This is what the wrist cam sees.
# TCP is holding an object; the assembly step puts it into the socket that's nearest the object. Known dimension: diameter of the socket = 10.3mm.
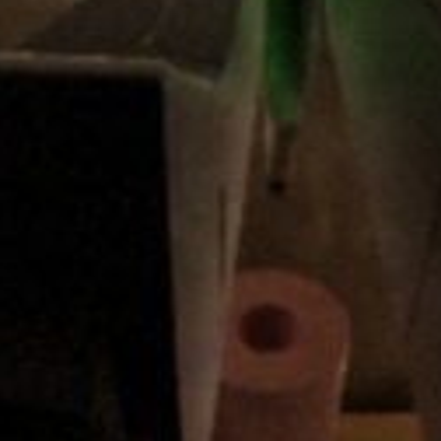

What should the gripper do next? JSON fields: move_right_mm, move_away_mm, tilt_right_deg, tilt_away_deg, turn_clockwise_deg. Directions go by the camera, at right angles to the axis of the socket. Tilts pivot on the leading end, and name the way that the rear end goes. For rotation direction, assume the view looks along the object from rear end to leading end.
{"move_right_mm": -0.4, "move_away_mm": -2.4, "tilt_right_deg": -1, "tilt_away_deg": -1, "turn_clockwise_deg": 0}
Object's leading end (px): (278, 190)
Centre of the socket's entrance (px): (268, 328)
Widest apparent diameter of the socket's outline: 63 px
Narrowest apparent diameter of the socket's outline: 48 px
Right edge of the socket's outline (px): (300, 329)
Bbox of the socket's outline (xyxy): [236, 304, 300, 353]
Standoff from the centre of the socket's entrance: 31.8 mm
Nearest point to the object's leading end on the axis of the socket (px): (274, 201)
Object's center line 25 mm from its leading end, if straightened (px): (284, 55)
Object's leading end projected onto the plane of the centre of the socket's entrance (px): (271, 317)
